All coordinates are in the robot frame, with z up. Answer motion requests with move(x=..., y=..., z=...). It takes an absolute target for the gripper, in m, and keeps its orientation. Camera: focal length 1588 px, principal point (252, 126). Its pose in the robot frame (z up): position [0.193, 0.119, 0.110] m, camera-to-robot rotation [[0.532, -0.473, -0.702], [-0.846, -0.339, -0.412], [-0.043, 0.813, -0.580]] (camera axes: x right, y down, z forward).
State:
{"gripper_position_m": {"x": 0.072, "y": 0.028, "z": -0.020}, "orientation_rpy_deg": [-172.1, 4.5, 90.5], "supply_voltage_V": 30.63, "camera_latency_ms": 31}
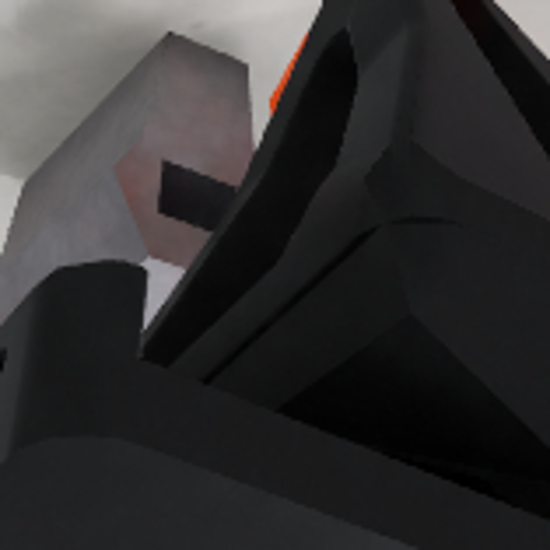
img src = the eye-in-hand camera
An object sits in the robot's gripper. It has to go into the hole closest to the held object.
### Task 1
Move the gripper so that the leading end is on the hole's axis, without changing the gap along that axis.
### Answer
move(x=0.072, y=0.029, z=-0.016)
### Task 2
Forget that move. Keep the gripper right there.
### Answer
move(x=0.072, y=0.028, z=-0.020)
